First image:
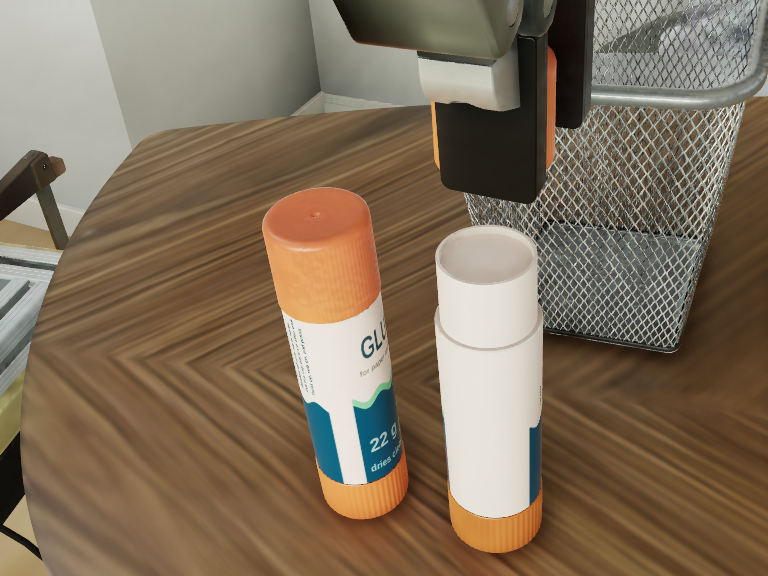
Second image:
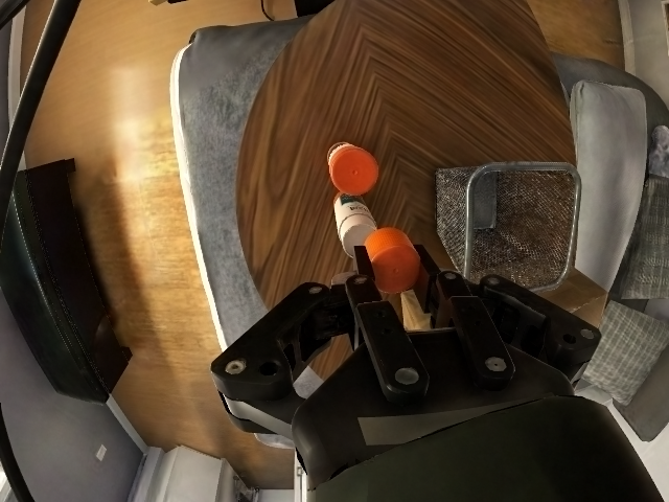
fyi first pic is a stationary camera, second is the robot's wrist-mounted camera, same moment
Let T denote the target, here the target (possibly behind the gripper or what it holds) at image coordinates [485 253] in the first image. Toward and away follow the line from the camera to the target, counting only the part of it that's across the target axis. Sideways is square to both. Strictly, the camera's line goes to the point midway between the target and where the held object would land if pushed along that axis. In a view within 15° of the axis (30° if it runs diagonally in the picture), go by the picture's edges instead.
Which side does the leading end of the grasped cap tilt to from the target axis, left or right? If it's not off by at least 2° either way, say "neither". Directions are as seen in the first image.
neither
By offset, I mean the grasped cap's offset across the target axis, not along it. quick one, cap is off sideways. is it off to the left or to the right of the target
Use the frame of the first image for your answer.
to the right
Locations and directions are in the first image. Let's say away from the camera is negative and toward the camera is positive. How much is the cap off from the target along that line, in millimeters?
-11.8 mm
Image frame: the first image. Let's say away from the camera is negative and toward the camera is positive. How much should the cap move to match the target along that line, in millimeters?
+11.8 mm
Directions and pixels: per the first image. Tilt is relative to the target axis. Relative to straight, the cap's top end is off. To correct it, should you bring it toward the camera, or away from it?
away
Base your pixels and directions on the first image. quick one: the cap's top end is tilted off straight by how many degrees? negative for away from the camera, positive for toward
+2°
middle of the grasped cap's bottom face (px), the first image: [494, 154]
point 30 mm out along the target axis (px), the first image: [480, 141]
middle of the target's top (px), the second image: [361, 242]
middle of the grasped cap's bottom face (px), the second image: [386, 250]
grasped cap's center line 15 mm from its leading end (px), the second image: [392, 262]
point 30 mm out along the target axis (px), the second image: [368, 262]
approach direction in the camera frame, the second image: [-0.04, -0.38, 0.92]
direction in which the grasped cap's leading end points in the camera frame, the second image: [-0.02, -0.41, 0.91]
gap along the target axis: 19.8 mm
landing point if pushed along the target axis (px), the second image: [380, 238]
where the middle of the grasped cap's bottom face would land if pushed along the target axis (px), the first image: [496, 224]
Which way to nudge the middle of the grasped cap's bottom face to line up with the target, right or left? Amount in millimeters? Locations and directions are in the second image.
11.8 mm left
